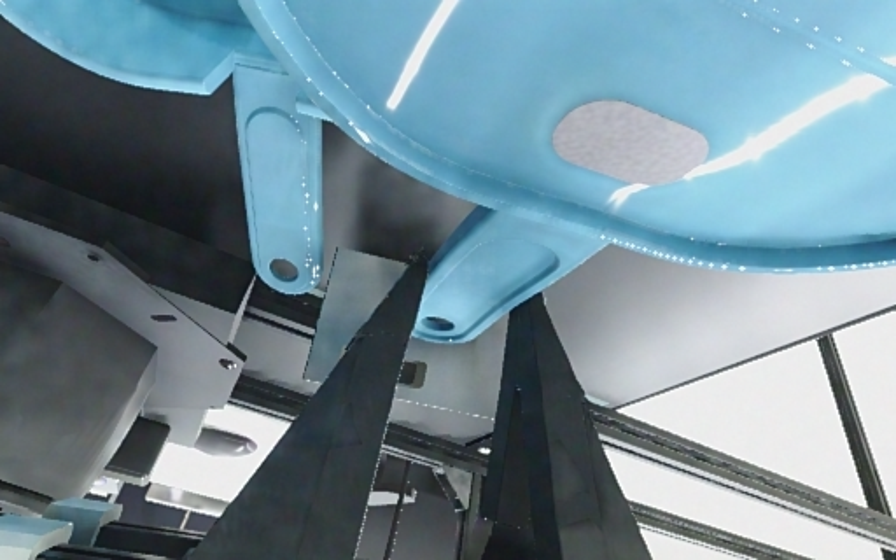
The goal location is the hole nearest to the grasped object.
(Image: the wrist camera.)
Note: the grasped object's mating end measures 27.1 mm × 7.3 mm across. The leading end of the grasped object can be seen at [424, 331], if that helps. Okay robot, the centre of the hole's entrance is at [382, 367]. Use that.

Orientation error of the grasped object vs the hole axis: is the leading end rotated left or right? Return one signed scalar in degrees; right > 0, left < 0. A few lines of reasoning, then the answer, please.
Leading end at [424, 331]
50 mm back along its center line: [485, 276]
If it were straight, that would be at [446, 317]
The difference has a component of 41.2 px right
At about 3.95 px/mm, that's 41.2 / 3.95 = 10.4 mm
Its tail end leans asin(10.4 / 50) = 12° that way, so its leading end points left
=> -12
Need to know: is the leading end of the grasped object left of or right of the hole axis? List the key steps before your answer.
Leading end at [424, 331], hole at [382, 367]
Gap along the axis ≈ 2.2 mm
Pushed straight in, it lands at [424, 331]
Its miss has a component of 40.7 px right
Scale that way ≈ 2.94 px/mm
Offset = 40.7 / 2.94 = 13.8 mm
=> Right
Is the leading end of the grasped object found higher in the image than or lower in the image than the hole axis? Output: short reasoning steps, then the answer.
Leading end at [424, 331], hole at [382, 367]
Gap along the axis ≈ 2.2 mm
Pushed straight in, it lands at [424, 331]
Its miss has a component of 36.0 px up in the image
Scale that way ≈ 2.96 px/mm
Offset = 36.0 / 2.96 = 12.2 mm
=> Higher
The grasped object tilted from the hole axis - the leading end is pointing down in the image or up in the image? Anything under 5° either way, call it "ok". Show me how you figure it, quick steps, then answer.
Leading end at [424, 331]
50 mm back along its center line: [485, 276]
If it were straight, that would be at [446, 317]
The difference has a component of 42.8 px up in the image
At about 3.99 px/mm, that's 42.8 / 3.99 = 10.7 mm
Its tail end leans asin(10.7 / 50) = 12° that way, so its leading end points down in the image
=> Down
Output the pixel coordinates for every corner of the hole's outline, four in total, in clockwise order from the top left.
[343, 344], [428, 362], [422, 391], [335, 372]
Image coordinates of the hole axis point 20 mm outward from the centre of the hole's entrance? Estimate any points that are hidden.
[384, 368]
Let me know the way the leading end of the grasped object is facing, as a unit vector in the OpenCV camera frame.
[-0.35, 0.37, 0.86]
